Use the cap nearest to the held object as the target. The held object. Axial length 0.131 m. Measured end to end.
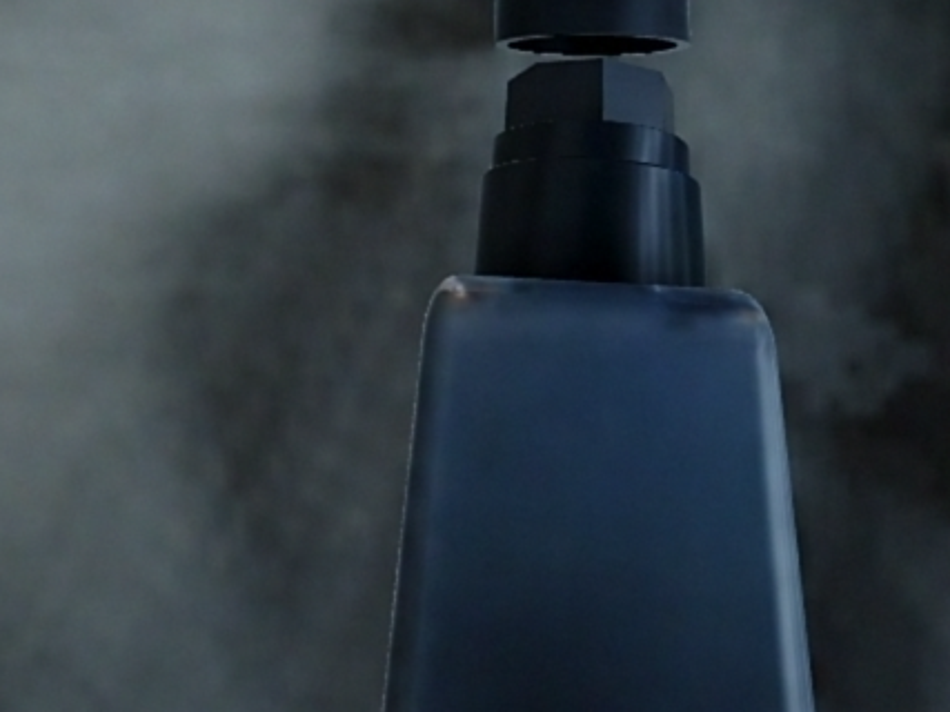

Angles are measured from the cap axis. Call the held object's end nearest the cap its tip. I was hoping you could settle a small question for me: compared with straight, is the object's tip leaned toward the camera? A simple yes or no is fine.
No

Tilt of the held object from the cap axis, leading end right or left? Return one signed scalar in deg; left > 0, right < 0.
-1.2

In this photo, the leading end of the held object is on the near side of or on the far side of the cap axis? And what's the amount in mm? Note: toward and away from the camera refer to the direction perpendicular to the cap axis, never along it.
Unclear from this view: somewhere between 8 mm to the near side and 5 mm to the far side. I'd look again from closer, or from another side.

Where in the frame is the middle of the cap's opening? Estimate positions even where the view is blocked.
(591, 46)

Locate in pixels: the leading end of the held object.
(590, 87)

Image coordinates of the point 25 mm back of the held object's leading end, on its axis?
(589, 268)

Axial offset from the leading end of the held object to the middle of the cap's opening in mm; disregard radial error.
6 mm

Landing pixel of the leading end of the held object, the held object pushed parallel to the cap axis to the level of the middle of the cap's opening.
(589, 45)

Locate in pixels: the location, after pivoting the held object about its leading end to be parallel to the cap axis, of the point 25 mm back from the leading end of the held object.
(593, 267)
